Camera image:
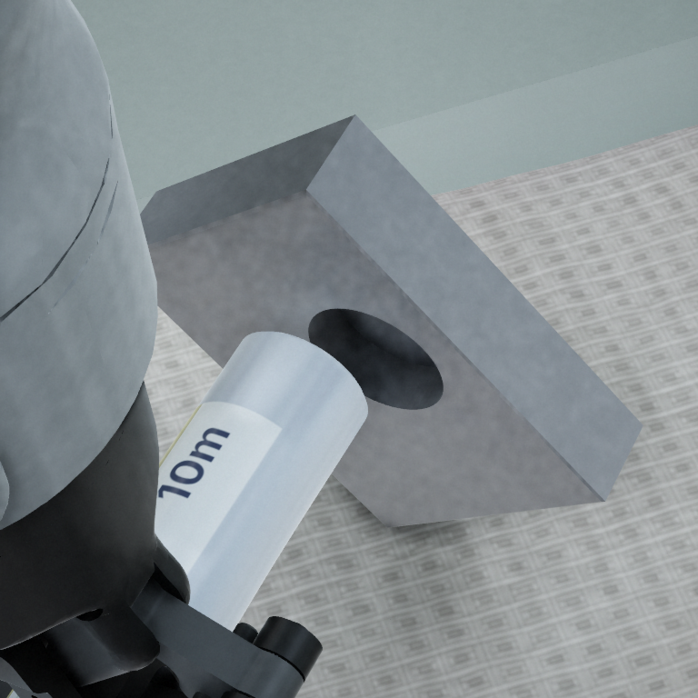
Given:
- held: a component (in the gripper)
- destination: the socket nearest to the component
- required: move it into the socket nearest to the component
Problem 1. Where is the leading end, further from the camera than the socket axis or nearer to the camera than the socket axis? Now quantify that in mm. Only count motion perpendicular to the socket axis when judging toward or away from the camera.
further, 6.4 mm
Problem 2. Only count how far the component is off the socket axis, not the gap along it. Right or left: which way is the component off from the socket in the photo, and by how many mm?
Left, 13.1 mm
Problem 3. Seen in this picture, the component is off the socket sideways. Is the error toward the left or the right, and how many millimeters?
Toward the left, 13.1 mm
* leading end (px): [305, 377]
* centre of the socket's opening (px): [375, 360]
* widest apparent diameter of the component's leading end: 146 px
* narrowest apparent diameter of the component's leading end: 69 px
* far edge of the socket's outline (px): [355, 390]
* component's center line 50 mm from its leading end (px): [209, 527]
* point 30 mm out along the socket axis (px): [322, 449]
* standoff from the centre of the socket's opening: 11.4 mm
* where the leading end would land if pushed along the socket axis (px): [325, 344]
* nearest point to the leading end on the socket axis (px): [355, 393]
